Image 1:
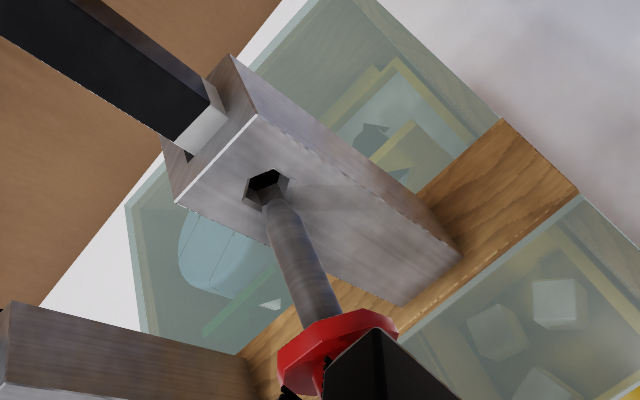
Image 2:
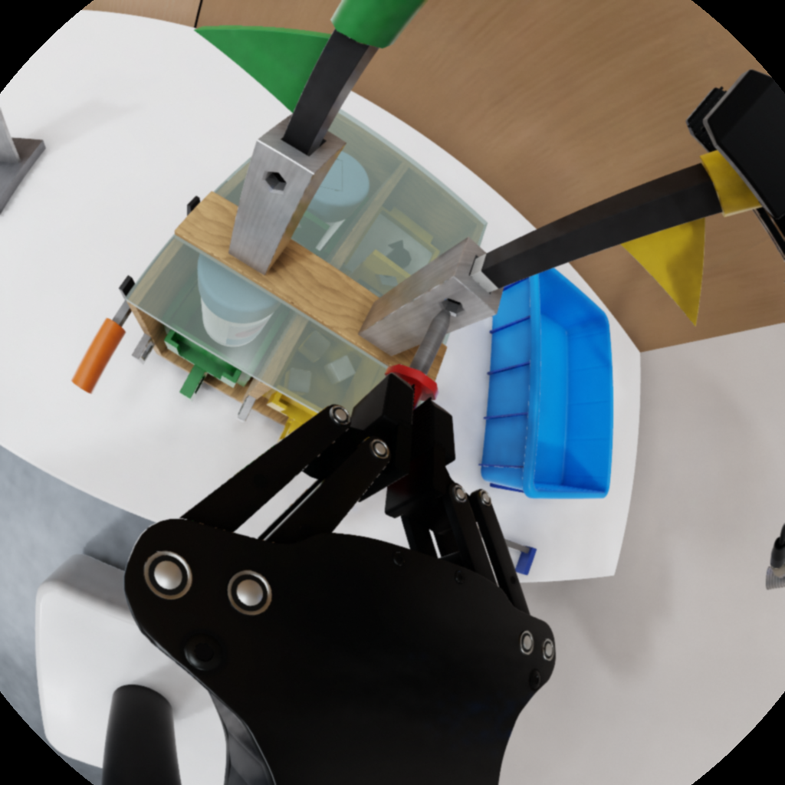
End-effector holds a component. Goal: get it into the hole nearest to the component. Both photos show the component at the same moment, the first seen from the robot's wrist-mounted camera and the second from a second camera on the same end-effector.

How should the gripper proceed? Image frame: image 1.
Swing the component's tail end 4.5° toward the viewer, pivoting on its leading end. Move the component 2 mm toward the viewer. Then push it straight in.
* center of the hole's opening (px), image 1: (268, 190)
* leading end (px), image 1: (275, 204)
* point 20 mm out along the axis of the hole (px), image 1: (307, 280)
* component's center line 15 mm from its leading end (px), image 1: (304, 274)
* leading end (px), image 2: (446, 311)
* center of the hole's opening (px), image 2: (452, 307)
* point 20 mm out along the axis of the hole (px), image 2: (434, 356)
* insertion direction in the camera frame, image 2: [0.36, -0.87, 0.33]
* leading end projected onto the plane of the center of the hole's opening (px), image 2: (447, 307)
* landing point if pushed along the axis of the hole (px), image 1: (271, 196)

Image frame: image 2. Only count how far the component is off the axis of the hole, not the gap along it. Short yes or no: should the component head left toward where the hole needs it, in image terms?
No

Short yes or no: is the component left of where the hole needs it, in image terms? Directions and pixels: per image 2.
Yes

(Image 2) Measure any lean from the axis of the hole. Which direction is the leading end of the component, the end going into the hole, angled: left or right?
right

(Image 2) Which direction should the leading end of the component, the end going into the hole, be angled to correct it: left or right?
left
